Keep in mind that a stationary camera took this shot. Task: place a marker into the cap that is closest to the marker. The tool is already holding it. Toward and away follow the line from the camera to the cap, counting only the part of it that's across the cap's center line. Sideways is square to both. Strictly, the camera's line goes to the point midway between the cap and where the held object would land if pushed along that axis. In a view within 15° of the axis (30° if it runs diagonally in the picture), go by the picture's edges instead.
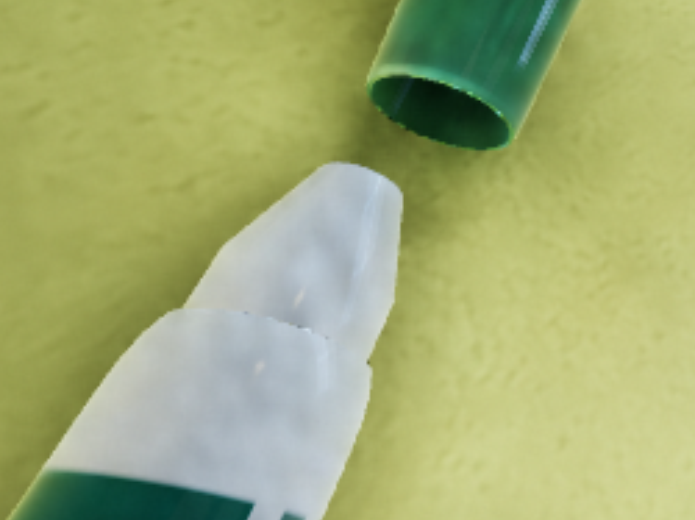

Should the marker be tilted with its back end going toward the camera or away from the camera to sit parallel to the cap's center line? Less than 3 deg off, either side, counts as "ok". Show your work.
If it were straight, the marker would be seen about 73° from end-on
It's seen about 64° from end-on
Its back end leans 73 - 64 = 9° toward the camera, so its leading end points away from the camera
Answer: away
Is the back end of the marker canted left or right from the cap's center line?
left
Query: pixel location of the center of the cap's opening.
(442, 115)
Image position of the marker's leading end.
(360, 186)
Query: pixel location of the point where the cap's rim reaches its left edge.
(370, 87)
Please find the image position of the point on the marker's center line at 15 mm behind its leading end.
(280, 333)
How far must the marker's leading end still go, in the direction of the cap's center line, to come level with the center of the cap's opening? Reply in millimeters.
10.0 mm
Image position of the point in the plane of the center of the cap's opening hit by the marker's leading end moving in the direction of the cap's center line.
(402, 102)
